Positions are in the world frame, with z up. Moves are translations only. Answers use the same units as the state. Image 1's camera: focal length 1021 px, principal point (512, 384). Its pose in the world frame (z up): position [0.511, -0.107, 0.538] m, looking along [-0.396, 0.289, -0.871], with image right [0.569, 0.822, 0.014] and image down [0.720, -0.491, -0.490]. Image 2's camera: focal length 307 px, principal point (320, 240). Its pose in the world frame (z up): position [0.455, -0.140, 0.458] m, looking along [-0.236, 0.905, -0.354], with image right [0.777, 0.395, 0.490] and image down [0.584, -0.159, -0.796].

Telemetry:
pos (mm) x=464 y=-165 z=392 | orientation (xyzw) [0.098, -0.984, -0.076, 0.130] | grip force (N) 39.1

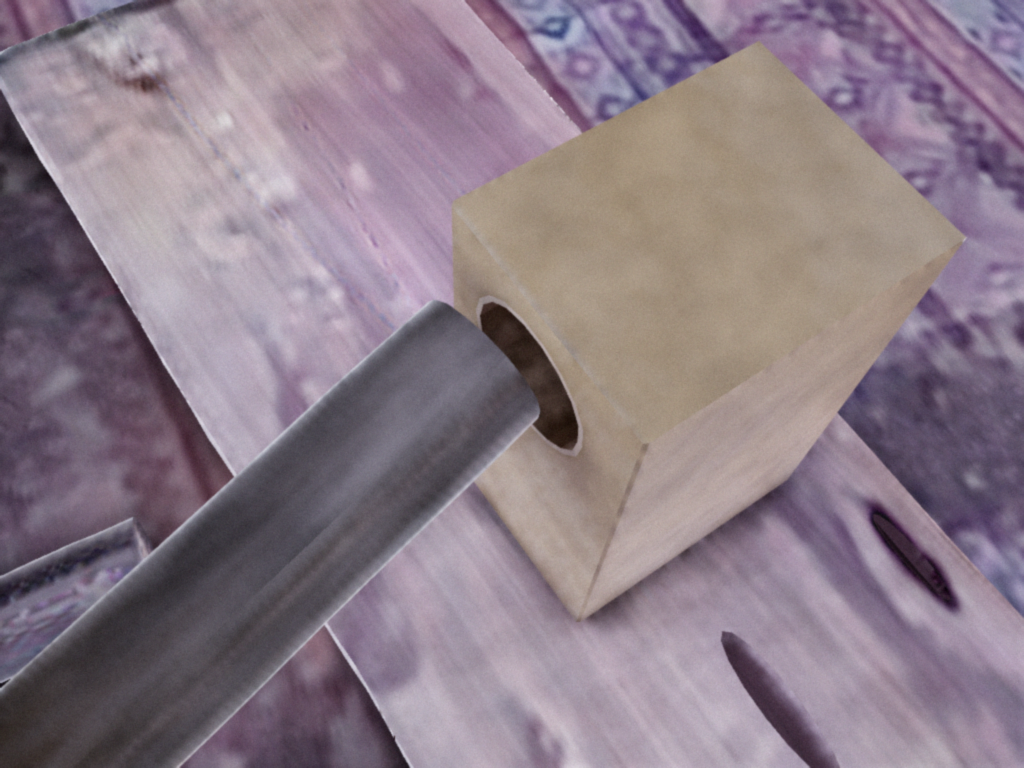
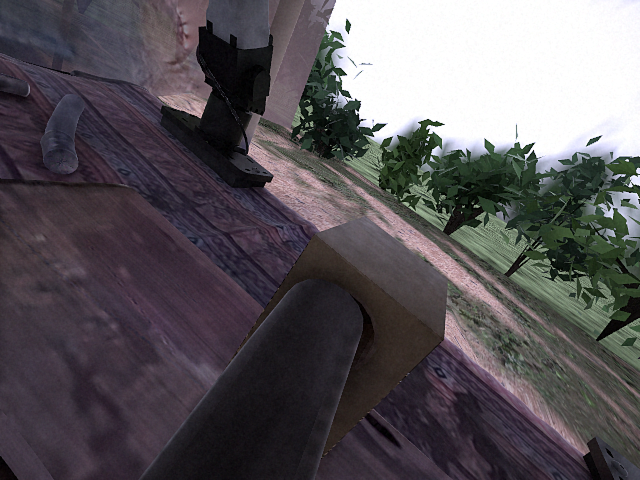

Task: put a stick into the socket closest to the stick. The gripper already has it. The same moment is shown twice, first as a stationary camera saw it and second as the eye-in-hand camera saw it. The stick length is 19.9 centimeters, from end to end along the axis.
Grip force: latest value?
39.1 N

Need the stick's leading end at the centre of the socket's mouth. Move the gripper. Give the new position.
x=468 y=-160 z=388

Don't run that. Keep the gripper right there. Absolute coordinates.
x=464 y=-165 z=392
